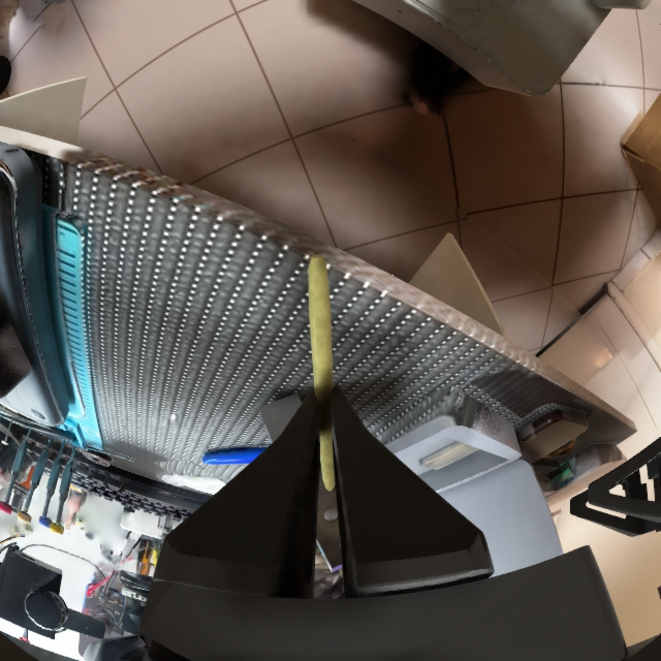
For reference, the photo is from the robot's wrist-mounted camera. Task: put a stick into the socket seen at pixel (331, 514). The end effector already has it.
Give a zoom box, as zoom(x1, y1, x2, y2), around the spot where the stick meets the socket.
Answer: zoom(250, 450, 360, 560)
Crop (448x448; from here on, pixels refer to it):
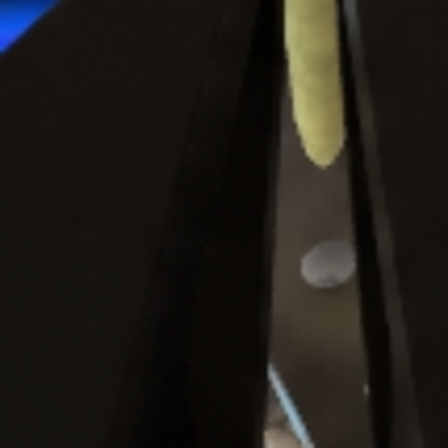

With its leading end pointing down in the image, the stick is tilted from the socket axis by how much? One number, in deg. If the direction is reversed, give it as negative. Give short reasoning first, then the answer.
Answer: Leading end at [325, 162]
20 mm back along its center line: [318, 58]
If it were straight, that would be at [324, 104]
The difference has a component of 49.4 px up in the image
At about 9.25 px/mm, that's 49.4 / 9.25 = 5.3 mm
Its back end leans asin(5.3 / 20) = 15° that way, so its leading end points down in the image
=> 15

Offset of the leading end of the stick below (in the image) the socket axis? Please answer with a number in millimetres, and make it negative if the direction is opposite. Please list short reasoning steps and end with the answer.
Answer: Leading end at [325, 162], socket at [329, 263]
Gap along the axis ≈ 19.9 mm
Pushed straight in, it lands at [325, 207]
Its miss has a component of 56.7 px up in the image
Scale that way ≈ 7.57 px/mm
Offset = 56.7 / 7.57 = 7.5 mm
=> -7.5

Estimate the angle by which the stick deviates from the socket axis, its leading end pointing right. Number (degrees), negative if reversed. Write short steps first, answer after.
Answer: Leading end at [325, 162]
20 mm back along its center line: [318, 58]
If it were straight, that would be at [324, 104]
The difference has a component of 6.1 px left
At about 10.08 px/mm, that's 6.1 / 10.08 = 0.6 mm
Its back end leans asin(0.6 / 20) = 2° that way, so its leading end points right
=> 2

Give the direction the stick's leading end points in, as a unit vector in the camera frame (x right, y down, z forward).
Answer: [0.03, 0.87, 0.50]

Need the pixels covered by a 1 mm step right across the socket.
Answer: 8.2

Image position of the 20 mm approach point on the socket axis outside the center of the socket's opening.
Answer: [328, 225]
